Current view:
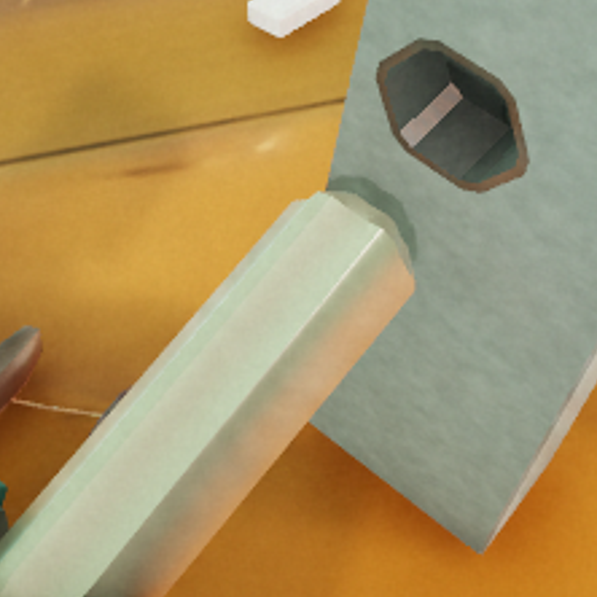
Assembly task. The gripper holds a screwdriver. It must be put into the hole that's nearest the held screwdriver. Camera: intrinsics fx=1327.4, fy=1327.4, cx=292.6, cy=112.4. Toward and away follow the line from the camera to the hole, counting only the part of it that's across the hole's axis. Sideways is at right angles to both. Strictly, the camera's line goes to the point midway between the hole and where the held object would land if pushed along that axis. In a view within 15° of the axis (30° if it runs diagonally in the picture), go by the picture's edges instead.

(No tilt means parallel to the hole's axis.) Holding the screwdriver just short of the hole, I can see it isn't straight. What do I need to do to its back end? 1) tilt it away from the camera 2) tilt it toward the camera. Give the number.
2
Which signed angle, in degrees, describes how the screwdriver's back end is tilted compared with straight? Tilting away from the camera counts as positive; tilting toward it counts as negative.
+8.8°
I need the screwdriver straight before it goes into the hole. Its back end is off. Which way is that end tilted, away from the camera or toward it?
Away from the camera.
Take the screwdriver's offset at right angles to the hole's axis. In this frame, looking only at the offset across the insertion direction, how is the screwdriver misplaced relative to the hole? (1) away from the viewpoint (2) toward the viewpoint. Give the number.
1
